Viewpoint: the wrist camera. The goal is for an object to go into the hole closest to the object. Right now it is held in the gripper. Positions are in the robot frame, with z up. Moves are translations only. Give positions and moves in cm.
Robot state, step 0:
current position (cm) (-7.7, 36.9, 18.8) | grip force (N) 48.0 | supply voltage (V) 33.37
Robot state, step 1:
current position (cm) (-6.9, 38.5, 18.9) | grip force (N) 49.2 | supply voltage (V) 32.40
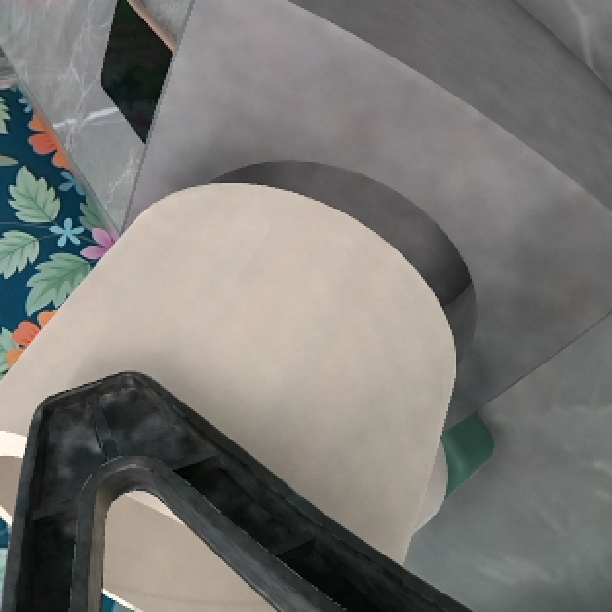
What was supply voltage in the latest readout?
32.40 V
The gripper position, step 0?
(-7.7, 36.9, 18.8)
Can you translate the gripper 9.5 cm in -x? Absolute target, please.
(-16.4, 38.5, 18.9)
